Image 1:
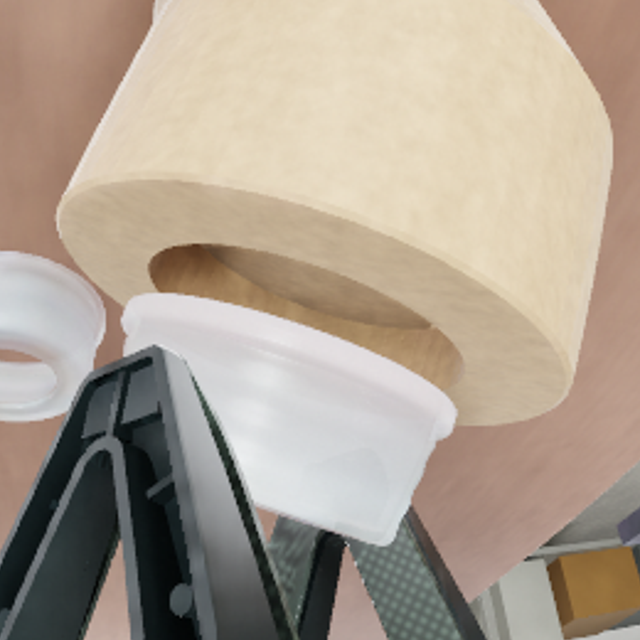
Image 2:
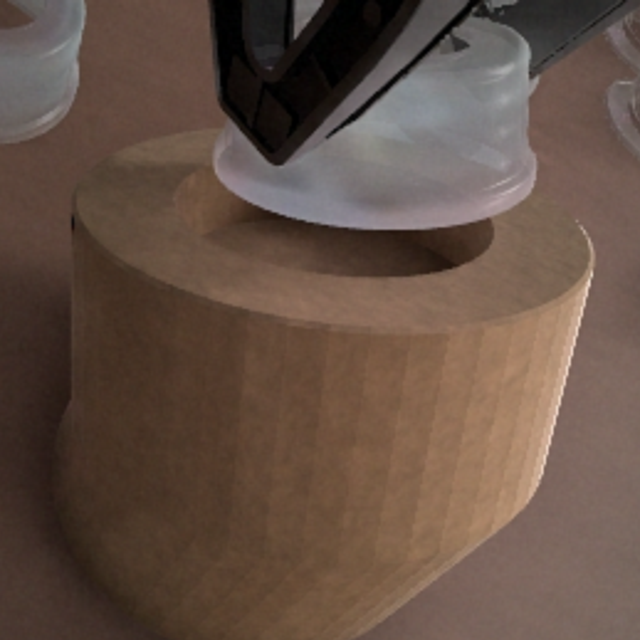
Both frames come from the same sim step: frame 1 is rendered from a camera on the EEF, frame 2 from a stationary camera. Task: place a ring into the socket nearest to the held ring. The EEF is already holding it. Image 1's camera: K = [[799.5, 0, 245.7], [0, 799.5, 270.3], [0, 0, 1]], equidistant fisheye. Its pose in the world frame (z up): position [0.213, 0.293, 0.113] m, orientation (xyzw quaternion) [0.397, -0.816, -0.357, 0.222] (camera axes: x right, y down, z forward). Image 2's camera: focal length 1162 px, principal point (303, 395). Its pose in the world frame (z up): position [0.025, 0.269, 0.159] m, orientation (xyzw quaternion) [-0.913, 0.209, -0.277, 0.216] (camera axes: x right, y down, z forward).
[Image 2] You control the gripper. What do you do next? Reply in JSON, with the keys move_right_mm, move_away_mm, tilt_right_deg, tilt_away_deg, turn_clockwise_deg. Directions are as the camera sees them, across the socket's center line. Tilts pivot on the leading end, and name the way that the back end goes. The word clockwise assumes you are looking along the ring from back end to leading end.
{"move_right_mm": -4.6, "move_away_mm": -0.3, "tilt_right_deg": 4, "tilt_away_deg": 1, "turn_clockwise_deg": 0}

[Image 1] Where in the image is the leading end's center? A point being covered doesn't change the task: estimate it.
(290, 364)

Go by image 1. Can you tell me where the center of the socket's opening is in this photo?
(302, 328)

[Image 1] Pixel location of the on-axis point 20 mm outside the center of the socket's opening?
(253, 466)

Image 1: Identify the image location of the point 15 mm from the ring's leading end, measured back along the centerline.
(251, 474)

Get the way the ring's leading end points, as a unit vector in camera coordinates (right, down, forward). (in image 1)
[0.33, -0.90, 0.28]

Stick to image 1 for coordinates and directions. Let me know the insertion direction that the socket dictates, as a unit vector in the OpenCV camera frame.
[0.34, -0.87, 0.35]

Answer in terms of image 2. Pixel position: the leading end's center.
(373, 167)

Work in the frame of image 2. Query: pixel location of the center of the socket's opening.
(335, 208)

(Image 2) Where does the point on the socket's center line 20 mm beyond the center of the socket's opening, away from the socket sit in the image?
(352, 68)

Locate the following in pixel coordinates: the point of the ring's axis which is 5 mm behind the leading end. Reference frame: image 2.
(375, 132)

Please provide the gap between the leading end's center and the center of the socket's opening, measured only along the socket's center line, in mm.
6.6 mm

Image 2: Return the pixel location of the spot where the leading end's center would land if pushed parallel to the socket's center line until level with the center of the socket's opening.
(367, 212)

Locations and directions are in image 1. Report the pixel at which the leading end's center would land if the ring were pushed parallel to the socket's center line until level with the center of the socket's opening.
(306, 318)

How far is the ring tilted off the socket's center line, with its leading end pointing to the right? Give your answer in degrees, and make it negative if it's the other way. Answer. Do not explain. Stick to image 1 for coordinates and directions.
-1

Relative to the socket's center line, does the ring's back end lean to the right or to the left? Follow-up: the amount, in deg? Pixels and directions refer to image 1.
Right, 1°

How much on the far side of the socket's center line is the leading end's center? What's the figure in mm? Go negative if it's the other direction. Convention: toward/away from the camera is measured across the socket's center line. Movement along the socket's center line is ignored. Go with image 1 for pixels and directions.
-4.6

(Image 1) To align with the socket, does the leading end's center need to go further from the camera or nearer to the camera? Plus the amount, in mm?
Further, 4.6 mm
